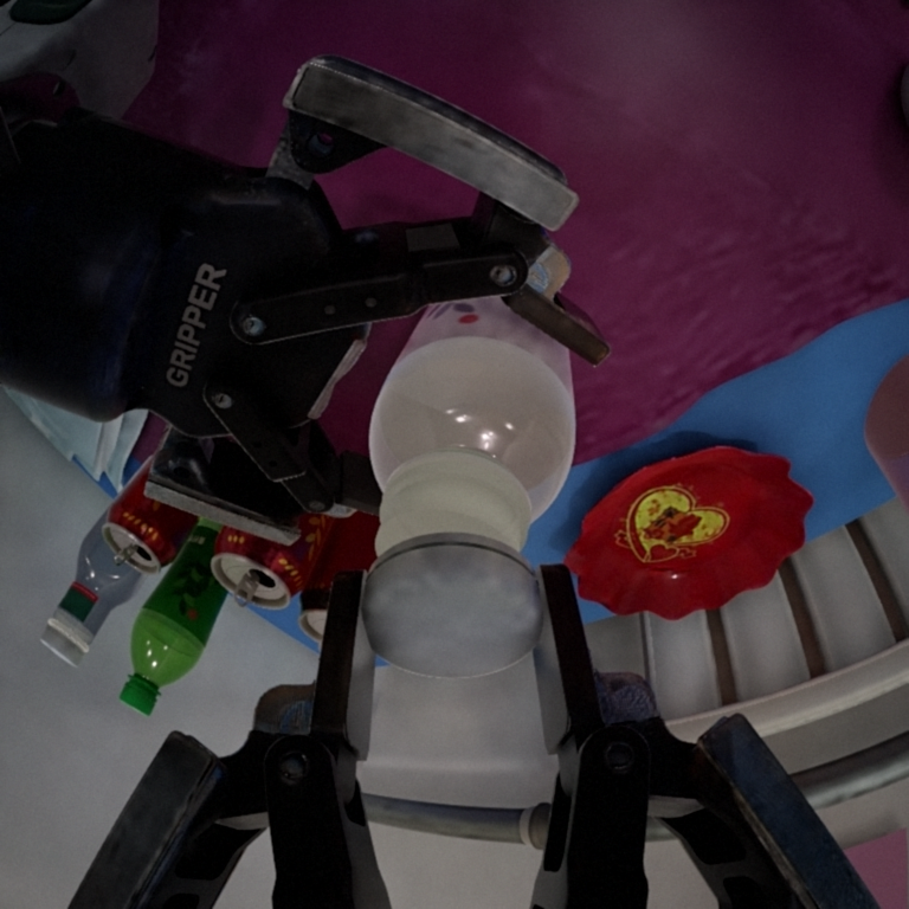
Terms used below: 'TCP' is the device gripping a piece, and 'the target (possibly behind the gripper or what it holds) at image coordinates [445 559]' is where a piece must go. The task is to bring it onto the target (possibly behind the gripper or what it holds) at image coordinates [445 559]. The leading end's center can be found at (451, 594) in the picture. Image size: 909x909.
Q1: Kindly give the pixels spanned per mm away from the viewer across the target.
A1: 2.4

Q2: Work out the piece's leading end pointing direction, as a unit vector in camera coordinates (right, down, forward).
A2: [0.01, -0.54, 0.84]

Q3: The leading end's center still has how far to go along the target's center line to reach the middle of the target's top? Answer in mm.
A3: 9.8 mm

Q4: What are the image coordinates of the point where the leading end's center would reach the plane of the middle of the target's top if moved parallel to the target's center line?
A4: (458, 561)

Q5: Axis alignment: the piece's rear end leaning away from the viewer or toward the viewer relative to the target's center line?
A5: toward

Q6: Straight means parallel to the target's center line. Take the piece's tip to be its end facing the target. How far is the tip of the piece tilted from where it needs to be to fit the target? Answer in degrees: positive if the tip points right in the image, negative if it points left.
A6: -7.0°

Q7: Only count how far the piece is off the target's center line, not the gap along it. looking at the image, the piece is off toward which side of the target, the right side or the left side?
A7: the right side

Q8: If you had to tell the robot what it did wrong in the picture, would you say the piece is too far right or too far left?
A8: I'd say it's too far right.
